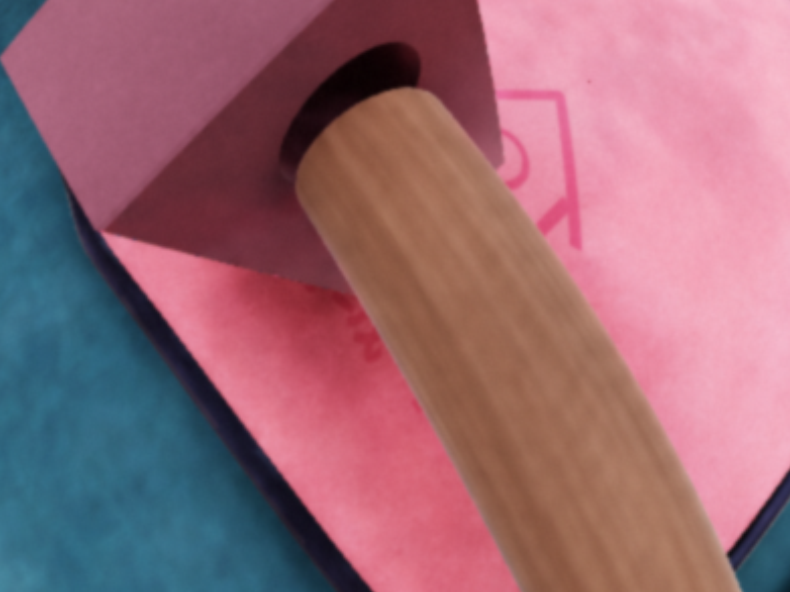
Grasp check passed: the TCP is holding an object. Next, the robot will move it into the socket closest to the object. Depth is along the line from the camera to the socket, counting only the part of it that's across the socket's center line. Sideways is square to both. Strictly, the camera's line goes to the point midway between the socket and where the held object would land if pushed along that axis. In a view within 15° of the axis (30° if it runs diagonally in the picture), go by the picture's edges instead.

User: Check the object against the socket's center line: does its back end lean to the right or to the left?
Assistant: left
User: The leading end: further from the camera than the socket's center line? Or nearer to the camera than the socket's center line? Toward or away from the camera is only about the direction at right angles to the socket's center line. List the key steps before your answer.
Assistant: Leading end at (362, 142), socket at (353, 116)
Gap along the axis ≈ 2.3 mm
Pushed straight in, it lands at (352, 131)
Its miss has a component of 9.8 px further from the camera
Scale that way ≈ 2.97 px/mm
Offset = 9.8 / 2.97 = 3.3 mm
Answer: further
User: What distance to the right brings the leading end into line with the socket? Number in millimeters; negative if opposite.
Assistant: 1.6
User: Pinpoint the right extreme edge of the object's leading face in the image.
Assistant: (427, 91)
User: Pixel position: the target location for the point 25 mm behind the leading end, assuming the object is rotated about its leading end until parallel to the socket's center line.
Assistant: (479, 272)
